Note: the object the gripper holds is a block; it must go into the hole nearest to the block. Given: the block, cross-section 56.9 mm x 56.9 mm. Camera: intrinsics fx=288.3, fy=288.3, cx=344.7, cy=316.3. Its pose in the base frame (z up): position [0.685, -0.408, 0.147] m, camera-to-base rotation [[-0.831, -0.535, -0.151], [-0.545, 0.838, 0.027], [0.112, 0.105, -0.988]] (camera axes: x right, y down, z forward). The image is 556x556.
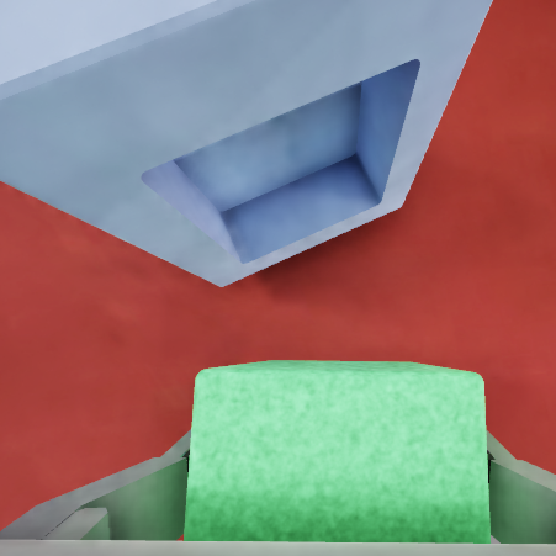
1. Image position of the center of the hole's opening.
[303, 194]

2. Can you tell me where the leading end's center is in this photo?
[341, 364]

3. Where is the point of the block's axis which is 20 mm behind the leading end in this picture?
[340, 436]

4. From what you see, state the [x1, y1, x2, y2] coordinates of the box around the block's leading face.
[192, 359, 486, 372]

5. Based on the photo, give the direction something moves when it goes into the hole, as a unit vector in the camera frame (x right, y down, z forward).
[-0.42, -0.90, 0.08]

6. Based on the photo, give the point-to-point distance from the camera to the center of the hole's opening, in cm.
9.0 cm

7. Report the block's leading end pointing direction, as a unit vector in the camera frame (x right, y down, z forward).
[0.01, -0.99, 0.12]

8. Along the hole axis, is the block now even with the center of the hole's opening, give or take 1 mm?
No

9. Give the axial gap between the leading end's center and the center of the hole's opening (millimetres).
48.4

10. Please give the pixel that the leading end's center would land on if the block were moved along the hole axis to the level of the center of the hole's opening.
[273, 218]

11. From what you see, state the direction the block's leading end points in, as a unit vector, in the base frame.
[0.50, -0.84, -0.22]

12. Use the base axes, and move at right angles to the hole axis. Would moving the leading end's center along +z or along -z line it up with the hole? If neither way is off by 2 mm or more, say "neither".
+z

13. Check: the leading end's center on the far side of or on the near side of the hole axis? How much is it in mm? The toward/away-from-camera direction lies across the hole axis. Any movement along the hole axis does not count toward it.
5.2 mm to the far side

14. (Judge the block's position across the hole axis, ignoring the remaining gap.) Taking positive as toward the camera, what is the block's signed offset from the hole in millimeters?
-5.2 mm

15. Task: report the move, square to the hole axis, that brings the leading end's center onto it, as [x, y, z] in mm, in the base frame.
[-4.7, -9.7, 5.5]

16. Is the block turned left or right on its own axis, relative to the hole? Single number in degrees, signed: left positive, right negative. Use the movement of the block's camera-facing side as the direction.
0

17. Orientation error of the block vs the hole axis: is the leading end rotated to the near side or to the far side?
Far side

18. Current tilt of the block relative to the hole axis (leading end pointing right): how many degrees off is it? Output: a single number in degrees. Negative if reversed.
26

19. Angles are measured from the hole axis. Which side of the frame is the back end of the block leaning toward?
Left

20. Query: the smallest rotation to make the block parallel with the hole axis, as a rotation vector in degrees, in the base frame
[4, -4, 25]
